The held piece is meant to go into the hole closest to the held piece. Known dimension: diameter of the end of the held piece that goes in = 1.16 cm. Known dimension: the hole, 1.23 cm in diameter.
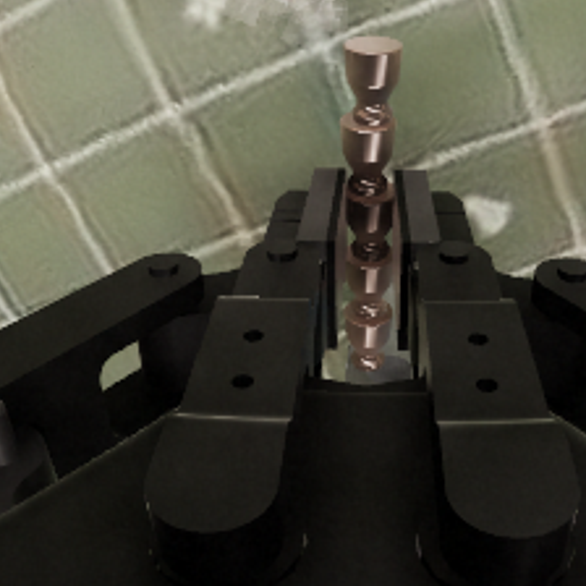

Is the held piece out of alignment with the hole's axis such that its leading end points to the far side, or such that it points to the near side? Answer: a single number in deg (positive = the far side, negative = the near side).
2.7
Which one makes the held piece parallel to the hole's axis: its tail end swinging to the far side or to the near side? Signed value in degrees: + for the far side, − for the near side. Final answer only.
2.7
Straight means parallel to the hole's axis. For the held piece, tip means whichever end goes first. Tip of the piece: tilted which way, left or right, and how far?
4.5° to the right
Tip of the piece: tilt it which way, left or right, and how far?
4.5° to the left
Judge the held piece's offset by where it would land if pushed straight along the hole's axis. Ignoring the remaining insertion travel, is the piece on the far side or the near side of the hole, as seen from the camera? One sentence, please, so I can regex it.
It is on the near side.
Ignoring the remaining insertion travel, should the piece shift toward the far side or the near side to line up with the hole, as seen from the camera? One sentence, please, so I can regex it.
It should shift toward the far side.
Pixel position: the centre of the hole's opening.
(389, 370)
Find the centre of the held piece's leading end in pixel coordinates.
(367, 362)
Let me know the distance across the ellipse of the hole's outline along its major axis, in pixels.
49
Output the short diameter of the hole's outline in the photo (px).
30
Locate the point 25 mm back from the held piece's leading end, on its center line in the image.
(368, 278)
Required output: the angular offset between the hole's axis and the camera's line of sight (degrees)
51.0
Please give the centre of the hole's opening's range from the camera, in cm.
18.8 cm
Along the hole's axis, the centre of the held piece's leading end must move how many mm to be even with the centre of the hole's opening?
3.7 mm
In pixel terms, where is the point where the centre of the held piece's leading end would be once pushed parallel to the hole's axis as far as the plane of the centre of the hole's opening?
(366, 373)
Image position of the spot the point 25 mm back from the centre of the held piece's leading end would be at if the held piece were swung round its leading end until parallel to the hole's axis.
(377, 276)
